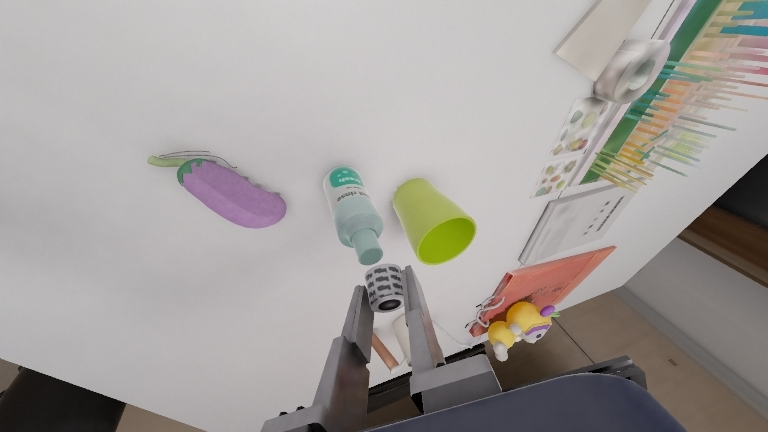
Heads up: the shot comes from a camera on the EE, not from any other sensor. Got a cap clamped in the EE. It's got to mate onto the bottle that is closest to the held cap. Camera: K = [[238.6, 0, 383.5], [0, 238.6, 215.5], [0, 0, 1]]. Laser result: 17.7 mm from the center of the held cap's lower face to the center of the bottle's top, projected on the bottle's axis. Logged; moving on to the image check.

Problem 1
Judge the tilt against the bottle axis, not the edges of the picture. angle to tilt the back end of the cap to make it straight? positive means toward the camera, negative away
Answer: +3°
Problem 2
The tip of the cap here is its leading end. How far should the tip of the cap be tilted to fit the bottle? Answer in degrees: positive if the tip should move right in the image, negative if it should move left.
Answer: -8°
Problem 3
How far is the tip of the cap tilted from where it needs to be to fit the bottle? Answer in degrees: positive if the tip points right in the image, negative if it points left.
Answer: +8°
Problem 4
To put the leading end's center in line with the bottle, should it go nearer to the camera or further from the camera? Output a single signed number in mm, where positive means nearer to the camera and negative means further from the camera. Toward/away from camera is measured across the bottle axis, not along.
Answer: 1.9
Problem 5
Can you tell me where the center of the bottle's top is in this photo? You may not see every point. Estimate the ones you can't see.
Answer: (371, 256)
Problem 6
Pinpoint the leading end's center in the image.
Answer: (383, 274)
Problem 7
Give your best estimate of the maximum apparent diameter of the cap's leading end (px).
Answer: 38 px
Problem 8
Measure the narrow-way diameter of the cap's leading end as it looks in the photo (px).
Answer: 20 px
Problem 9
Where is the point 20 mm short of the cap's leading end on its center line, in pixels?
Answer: (388, 300)
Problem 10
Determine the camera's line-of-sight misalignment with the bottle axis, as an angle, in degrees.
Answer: 51°
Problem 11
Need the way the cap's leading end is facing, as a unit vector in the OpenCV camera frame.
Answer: [-0.19, -0.70, 0.69]
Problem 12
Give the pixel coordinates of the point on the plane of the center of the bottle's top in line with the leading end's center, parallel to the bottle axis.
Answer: (375, 256)
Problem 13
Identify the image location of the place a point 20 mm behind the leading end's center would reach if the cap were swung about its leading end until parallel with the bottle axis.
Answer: (392, 298)
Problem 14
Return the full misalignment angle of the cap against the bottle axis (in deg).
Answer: 9°
